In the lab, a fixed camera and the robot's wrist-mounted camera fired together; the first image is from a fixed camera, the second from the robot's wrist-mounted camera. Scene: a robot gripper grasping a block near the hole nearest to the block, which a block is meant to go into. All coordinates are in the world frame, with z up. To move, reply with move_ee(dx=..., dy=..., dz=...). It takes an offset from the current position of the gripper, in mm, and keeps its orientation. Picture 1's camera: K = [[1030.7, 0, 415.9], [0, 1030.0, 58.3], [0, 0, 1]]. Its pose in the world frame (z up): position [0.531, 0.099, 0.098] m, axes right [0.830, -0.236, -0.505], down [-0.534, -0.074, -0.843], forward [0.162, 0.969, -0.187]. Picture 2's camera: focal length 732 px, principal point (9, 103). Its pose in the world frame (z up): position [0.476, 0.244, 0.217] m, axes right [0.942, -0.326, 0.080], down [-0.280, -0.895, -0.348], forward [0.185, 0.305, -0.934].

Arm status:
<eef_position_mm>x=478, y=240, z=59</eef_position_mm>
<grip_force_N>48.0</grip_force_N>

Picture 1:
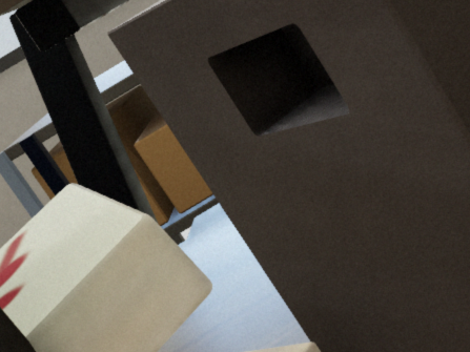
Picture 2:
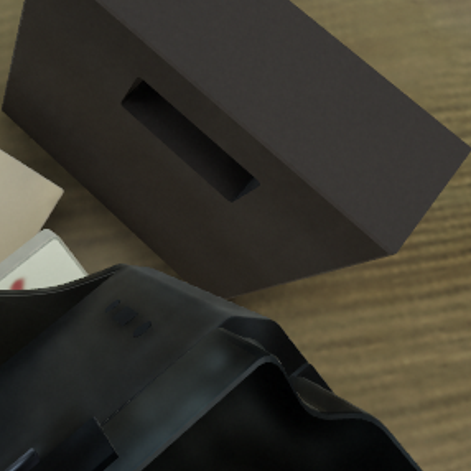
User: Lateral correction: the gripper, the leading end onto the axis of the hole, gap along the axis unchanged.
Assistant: move_ee(dx=-3, dy=6, dz=4)

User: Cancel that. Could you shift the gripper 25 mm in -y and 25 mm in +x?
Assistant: move_ee(dx=25, dy=-25, dz=0)
